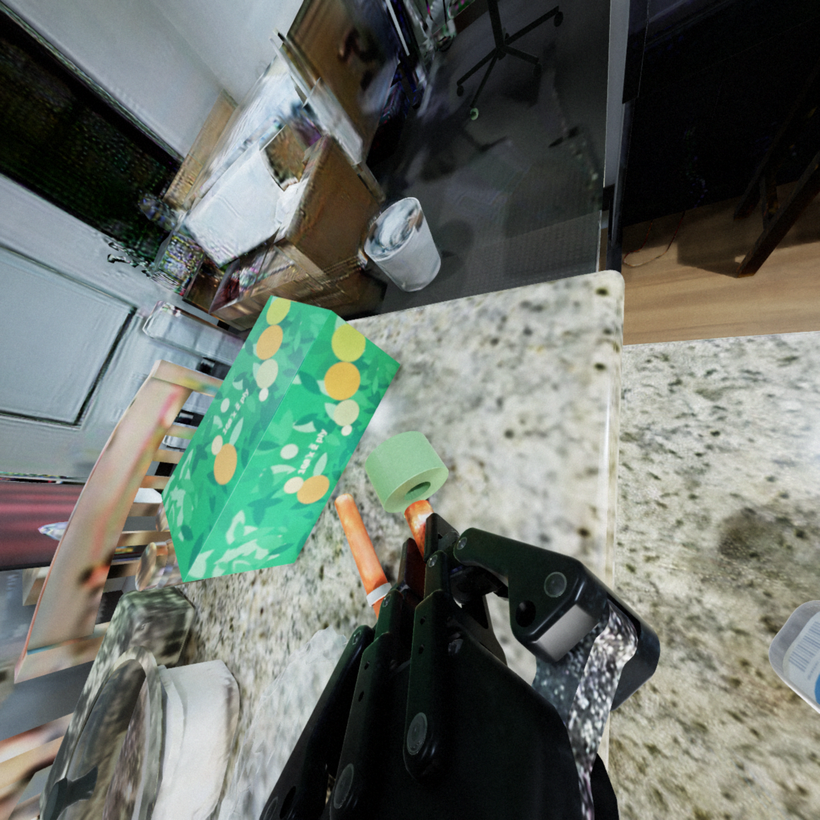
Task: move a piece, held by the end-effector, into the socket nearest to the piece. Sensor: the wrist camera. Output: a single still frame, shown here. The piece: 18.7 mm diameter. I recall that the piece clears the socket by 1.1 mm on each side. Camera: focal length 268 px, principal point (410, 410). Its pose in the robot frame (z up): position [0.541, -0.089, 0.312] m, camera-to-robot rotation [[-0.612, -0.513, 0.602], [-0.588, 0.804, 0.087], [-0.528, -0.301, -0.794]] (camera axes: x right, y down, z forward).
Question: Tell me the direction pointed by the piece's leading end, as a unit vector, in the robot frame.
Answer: [0.96, -0.16, -0.24]
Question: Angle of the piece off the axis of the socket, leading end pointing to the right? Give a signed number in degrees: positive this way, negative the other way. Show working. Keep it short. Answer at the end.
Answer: Leading end at (417, 509)
10 mm back along its center line: (423, 522)
If it were straight, that would be at (424, 523)
The difference has a component of 0.9 px to the left
At about 1.57 px/mm, that's 0.9 / 1.57 = 0.6 mm
Its tail end leans asin(0.6 / 10) = 3° that way, so its leading end points to the right
Answer: +3
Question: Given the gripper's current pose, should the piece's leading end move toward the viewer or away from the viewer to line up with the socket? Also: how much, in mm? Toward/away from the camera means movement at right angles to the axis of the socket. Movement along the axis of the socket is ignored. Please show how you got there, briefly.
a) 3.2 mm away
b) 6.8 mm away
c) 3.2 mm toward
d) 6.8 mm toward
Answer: Leading end at (417, 509), socket at (417, 491)
Gap along the axis ≈ 9.5 mm
Pushed straight in, it lands at (410, 497)
Its miss has a component of 1.6 px away from the viewer
Scale that way ≈ 0.5 px/mm
Offset = 1.6 / 0.5 = 3.2 mm
Answer: c
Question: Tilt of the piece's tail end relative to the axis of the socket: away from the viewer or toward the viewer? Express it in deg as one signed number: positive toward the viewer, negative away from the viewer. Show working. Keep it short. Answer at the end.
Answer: If it were straight, the piece would be seen about 73° from end-on
It's seen about 60° from end-on
Its tail end leans 73 - 60 = 13° toward the viewer, so its leading end points away from the viewer
Answer: +13
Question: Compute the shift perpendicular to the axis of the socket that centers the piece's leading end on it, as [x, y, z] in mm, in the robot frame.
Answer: [-1.5, -6.9, 0.2]
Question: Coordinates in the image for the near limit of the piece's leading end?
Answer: (413, 502)
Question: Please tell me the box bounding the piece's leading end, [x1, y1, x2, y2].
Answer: [404, 499, 430, 518]
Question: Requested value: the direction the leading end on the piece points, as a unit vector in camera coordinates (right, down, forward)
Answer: [-0.37, -0.55, 0.75]
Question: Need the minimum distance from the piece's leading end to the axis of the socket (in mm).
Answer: 7.0 mm
